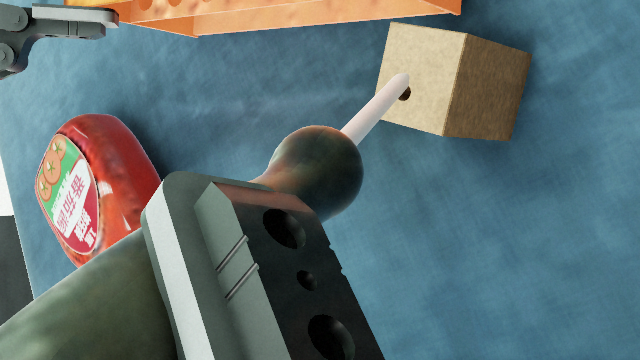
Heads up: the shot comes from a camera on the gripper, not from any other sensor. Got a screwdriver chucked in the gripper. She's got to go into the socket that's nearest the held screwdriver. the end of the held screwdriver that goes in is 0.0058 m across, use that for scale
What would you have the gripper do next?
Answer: Swing the screwdriver's tail end 17° up in the image and 23° away from the camera, pivoting on its leading end. Move the screwdriver 5.5 mm down in the image and 8.6 mm away from the camera. Then guide it straight in.

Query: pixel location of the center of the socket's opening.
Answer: (403, 92)

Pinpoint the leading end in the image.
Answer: (405, 76)

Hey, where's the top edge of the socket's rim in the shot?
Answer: (405, 83)

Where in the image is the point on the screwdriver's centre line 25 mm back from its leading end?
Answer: (386, 97)

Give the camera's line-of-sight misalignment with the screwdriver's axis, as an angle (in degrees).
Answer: 20

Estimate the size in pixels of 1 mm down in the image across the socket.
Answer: 2.8

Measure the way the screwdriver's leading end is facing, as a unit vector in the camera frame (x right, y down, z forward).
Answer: [0.34, -0.38, 0.86]

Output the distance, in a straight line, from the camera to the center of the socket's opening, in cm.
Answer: 25.0 cm

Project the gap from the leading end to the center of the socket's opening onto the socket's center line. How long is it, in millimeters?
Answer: 13.3 mm

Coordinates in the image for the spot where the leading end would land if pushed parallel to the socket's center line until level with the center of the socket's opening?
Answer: (426, 80)
